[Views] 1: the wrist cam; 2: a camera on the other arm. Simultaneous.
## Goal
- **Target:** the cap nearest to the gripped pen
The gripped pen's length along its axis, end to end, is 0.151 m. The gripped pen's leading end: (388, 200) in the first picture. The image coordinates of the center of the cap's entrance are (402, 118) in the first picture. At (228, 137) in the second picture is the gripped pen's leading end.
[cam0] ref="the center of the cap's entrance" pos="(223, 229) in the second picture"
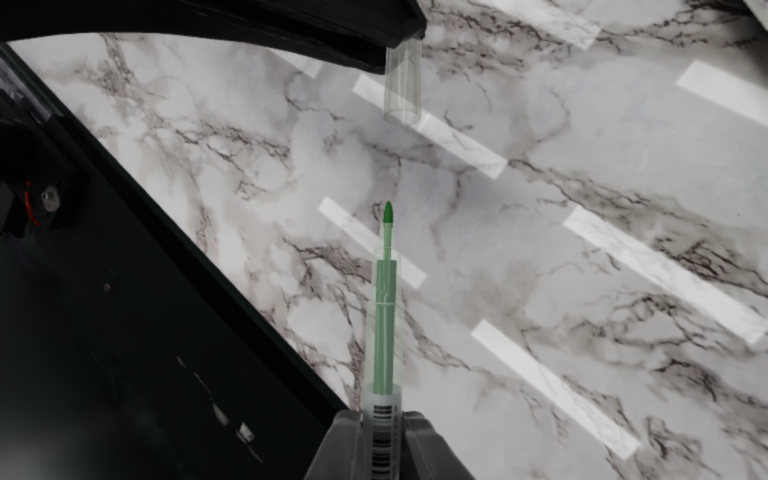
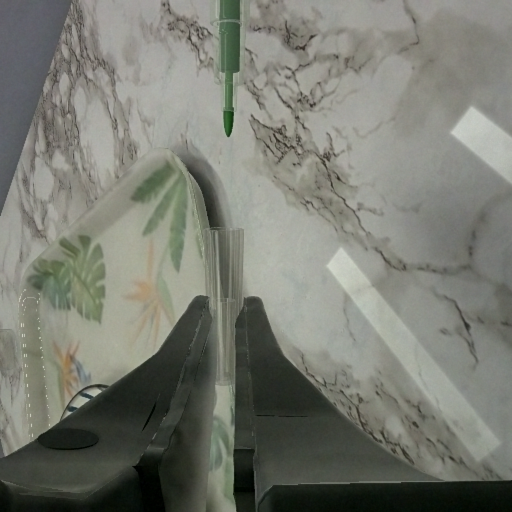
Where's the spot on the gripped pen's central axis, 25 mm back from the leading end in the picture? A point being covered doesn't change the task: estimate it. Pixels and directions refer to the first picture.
(385, 294)

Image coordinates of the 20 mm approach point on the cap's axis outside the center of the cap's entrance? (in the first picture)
(400, 189)

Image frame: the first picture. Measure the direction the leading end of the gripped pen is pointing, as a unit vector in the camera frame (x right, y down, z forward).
[0.03, -0.99, 0.10]

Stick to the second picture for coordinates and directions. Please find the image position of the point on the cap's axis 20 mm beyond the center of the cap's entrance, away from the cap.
(223, 150)

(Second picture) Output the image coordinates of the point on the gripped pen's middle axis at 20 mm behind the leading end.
(229, 54)

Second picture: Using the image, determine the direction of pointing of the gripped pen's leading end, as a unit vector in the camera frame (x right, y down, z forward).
[-0.02, 0.99, 0.13]

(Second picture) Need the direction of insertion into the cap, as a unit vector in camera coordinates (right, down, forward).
[-0.01, 0.99, 0.13]

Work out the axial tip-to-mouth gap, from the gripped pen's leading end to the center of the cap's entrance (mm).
23.2

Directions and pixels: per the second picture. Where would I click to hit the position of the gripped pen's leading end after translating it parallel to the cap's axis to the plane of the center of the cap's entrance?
(228, 230)

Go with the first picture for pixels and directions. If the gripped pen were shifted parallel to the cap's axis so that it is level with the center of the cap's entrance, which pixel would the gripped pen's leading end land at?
(390, 118)

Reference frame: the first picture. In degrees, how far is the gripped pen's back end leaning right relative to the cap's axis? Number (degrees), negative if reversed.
0

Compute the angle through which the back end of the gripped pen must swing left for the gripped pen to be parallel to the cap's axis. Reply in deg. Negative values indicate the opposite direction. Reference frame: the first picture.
0

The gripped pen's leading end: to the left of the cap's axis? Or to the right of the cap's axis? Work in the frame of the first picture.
left

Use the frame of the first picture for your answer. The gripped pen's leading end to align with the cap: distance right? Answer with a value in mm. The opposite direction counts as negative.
3.1

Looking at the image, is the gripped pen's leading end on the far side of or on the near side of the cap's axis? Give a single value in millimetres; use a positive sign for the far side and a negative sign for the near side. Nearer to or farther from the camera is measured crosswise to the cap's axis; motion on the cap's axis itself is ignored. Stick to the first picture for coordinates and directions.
0.2

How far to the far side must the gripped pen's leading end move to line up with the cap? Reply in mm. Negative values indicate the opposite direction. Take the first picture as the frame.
-0.2

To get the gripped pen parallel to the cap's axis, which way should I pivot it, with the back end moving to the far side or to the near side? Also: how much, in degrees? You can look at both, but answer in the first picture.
1° to the near side

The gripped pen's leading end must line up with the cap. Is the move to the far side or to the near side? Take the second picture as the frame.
far side
